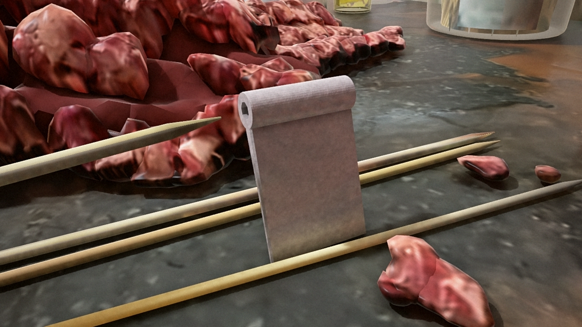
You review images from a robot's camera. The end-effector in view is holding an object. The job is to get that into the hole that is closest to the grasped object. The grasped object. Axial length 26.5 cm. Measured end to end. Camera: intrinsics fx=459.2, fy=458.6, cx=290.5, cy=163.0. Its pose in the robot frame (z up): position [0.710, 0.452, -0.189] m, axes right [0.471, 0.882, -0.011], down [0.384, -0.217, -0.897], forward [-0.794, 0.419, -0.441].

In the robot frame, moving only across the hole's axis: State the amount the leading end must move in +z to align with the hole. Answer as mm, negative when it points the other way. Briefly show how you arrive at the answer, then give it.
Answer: Move down in the image ≈ -0.7 mm, along [0.36, 0.00, -0.93]
Move away from the camera ≈ -1.6 mm, along [-0.93, 0.00, -0.36]
z: -0.7 × -0.93 + -1.6 × -0.36 = 1.2 mm
Final answer: 1.2
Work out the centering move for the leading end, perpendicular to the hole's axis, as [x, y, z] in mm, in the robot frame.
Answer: [1.3, 0.0, 1.2]
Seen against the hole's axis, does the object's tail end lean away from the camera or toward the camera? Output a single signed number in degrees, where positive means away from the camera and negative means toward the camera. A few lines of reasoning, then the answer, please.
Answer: If it were straight, the object would be seen about 72° from end-on
It's seen about 74° from end-on
Its tail end leans 74 - 72 = 2° away from the camera, so its leading end points toward the camera
Final answer: 2
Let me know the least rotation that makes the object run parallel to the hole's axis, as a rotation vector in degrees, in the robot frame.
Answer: [-5, 0, 0]
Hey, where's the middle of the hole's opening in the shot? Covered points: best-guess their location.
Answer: (244, 111)
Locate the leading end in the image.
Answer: (220, 117)
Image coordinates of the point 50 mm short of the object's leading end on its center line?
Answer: (43, 165)
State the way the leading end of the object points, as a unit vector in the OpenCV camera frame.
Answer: [0.88, -0.29, 0.38]
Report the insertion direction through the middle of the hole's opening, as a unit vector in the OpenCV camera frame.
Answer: [0.88, -0.22, 0.42]
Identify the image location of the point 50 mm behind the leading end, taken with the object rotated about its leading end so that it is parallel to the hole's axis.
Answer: (39, 151)
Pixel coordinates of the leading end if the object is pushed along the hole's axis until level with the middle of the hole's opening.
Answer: (243, 113)
